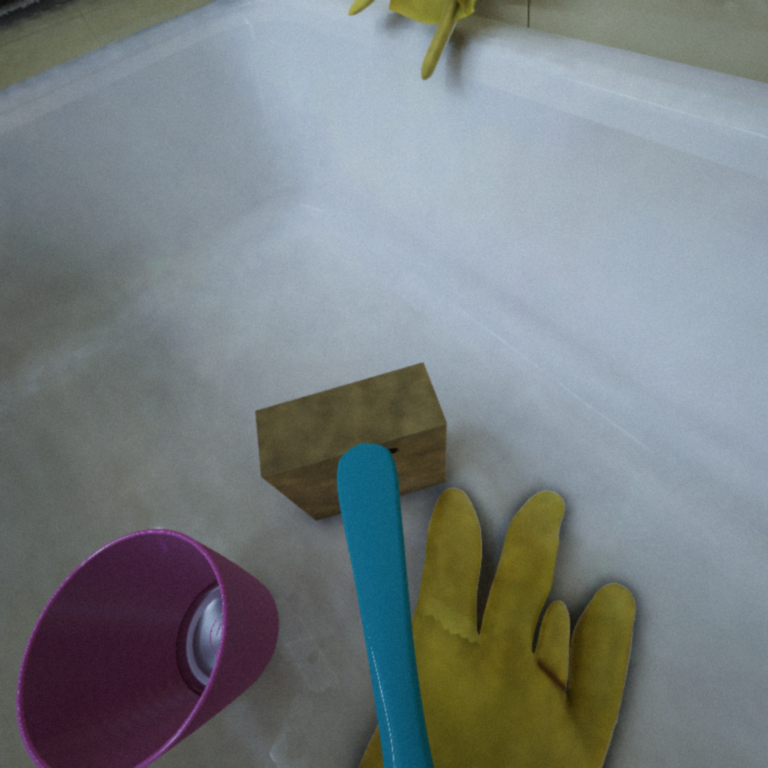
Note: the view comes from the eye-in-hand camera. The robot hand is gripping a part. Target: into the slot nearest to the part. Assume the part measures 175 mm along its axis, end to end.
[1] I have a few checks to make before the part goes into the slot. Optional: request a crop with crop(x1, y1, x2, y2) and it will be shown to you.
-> crop(240, 370, 520, 650)
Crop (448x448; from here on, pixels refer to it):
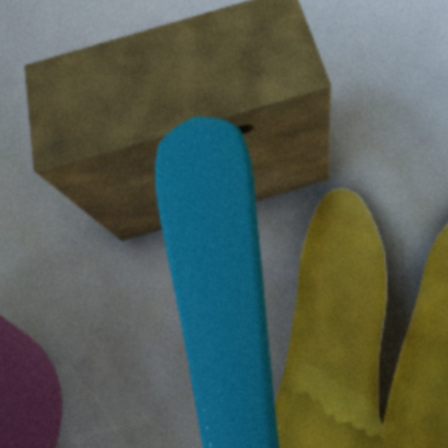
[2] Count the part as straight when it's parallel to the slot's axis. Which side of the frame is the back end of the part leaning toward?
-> Left
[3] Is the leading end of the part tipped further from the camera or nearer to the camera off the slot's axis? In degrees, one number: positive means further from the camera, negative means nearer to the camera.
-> 14
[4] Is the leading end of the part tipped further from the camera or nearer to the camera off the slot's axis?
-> further
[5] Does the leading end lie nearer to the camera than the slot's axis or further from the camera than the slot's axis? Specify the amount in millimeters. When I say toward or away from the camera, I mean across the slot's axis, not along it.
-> nearer, 17.3 mm
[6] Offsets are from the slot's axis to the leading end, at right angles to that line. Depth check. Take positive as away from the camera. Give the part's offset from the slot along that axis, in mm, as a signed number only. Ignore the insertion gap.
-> -17.3
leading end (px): (196, 121)
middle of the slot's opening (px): (211, 138)
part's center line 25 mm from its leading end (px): (208, 208)
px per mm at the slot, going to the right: 3.6
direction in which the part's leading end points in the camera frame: [-0.15, -0.68, 0.72]
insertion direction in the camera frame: [-0.25, -0.81, 0.53]
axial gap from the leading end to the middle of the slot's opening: 1.7 mm
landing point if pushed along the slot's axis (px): (194, 115)
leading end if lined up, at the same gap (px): (213, 143)
